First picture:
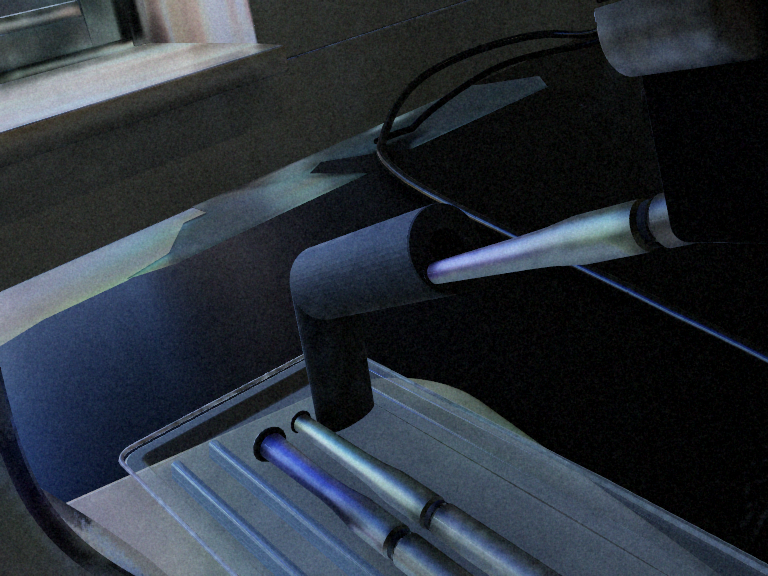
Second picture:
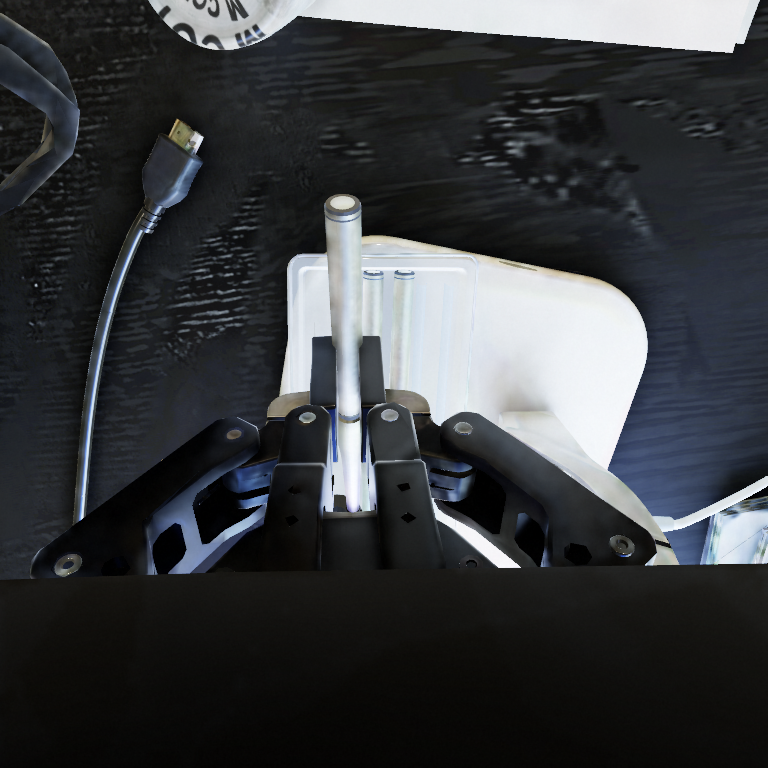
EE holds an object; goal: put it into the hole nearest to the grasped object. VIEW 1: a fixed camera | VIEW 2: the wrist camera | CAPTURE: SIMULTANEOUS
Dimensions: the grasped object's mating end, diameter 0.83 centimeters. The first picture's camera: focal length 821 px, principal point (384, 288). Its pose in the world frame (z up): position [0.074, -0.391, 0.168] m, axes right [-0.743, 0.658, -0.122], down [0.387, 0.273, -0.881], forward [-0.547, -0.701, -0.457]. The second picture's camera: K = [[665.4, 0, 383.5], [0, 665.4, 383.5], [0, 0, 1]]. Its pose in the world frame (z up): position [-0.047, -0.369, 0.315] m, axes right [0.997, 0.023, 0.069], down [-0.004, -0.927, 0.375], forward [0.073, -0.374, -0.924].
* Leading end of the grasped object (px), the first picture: (433, 273)
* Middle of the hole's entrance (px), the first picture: (446, 248)
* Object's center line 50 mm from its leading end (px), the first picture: (605, 234)
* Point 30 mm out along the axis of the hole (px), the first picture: (536, 224)
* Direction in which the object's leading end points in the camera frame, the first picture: [-0.58, 0.13, 0.81]
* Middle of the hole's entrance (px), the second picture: (336, 517)
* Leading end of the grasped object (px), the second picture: (353, 508)
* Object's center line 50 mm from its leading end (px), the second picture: (350, 429)
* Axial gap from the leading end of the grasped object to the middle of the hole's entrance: 0.04 cm
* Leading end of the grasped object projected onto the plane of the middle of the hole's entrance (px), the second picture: (353, 509)
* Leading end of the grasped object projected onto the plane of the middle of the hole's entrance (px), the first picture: (432, 273)
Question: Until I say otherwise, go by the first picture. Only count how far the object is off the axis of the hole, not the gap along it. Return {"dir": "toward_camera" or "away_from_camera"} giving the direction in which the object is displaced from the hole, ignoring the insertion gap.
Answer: {"dir": "toward_camera"}
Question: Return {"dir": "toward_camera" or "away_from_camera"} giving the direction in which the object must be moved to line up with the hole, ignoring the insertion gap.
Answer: {"dir": "away_from_camera"}
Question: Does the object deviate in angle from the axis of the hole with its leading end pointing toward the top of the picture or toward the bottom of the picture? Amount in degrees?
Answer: Up, 1°
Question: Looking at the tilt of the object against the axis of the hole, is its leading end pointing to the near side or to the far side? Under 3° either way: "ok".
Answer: ok
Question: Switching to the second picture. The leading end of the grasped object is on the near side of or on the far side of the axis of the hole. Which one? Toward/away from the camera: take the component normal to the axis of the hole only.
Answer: Far side
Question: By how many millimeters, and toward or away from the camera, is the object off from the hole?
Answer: 3.8 mm away from the camera.
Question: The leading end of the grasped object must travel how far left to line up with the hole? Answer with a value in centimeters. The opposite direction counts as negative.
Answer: +0.67
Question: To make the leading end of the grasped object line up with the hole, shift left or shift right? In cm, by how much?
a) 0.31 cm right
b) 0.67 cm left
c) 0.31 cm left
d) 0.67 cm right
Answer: b
